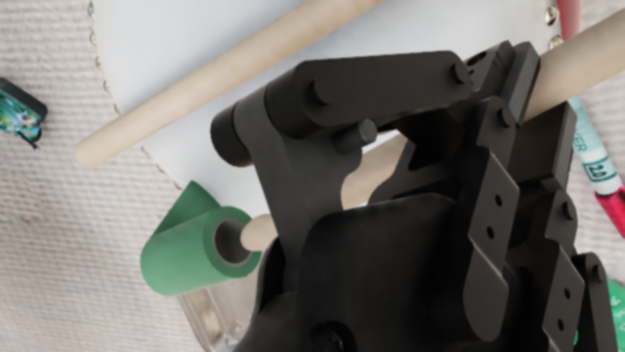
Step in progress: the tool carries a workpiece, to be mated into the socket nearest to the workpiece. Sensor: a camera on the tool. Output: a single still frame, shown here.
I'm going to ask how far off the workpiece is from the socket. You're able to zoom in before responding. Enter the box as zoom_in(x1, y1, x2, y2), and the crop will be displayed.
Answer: zoom_in(180, 190, 290, 300)
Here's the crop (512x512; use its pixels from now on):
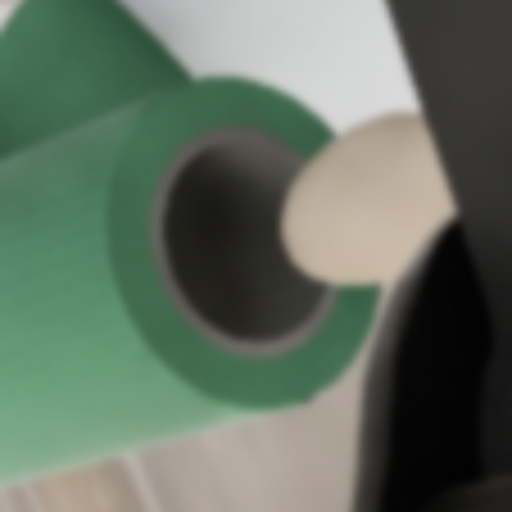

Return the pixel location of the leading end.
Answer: [301, 244]

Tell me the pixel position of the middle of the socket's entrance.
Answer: [249, 240]

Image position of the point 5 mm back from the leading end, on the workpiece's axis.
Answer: [342, 222]

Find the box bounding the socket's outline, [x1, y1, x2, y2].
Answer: [163, 140, 331, 342]

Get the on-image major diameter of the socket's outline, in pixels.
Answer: 205 px

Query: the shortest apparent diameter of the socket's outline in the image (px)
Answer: 163 px

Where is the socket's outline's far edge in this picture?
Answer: [325, 214]

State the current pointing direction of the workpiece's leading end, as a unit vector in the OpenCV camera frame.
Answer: [-0.75, 0.43, 0.50]

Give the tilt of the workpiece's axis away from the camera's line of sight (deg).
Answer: 51°

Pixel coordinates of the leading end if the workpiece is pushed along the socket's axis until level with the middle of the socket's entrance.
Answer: [241, 264]

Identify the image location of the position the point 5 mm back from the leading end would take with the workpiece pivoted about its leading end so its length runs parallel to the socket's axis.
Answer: [336, 232]

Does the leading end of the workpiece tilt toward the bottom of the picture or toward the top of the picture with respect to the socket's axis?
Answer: down

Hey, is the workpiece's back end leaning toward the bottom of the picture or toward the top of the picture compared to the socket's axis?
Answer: up

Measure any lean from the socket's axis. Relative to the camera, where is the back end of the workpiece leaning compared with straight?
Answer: Away from the camera

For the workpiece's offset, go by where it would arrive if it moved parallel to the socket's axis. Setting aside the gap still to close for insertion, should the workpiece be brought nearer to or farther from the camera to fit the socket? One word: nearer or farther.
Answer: farther

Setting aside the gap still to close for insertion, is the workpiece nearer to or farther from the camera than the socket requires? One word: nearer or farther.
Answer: nearer
